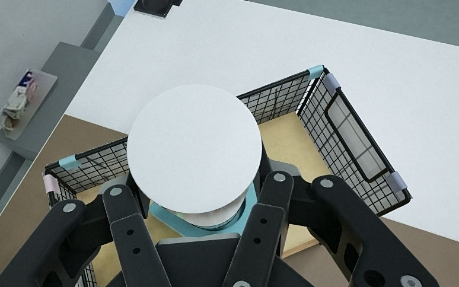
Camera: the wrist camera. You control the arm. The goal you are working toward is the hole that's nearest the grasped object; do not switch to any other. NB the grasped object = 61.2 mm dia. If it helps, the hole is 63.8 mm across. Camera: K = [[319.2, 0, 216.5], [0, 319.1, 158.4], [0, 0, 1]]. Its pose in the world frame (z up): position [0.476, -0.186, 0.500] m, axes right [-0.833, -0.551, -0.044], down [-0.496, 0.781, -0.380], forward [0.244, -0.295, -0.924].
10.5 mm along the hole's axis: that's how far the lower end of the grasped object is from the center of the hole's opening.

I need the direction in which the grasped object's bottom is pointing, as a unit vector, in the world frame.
[0.11, -0.11, -0.99]
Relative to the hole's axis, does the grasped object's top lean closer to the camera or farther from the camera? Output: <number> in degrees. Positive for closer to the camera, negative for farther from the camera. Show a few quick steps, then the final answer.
If it were straight, the grasped object would be seen about 16° from end-on
It's seen about 7° from end-on
Its top leans 16 - 7 = 9° closer to the camera, so its bottom points farther from the camera
So: +9
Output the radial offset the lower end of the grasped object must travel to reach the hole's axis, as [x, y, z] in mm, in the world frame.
[-2.5, -3.2, 0.0]
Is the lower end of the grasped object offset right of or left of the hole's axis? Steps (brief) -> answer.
Bottom at (209, 197), hole at (214, 198)
Gap along the axis ≈ 10.5 mm
Pushed straight in, it lands at (210, 200)
Its miss has a component of 4.0 px left
Scale that way ≈ 1.01 px/mm
Offset = 4.0 / 1.01 = 4.0 mm
So: Left
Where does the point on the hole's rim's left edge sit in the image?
(182, 206)
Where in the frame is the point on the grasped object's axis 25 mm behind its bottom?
(208, 193)
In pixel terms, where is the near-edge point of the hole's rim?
(221, 230)
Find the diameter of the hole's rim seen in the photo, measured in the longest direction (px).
64
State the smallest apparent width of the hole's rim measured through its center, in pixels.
62
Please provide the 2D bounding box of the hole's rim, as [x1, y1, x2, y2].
[182, 168, 246, 231]
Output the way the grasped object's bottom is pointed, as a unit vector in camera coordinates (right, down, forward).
[0.01, 0.24, 0.97]
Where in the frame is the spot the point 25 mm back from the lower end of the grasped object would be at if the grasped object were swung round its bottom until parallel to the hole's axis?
(207, 189)
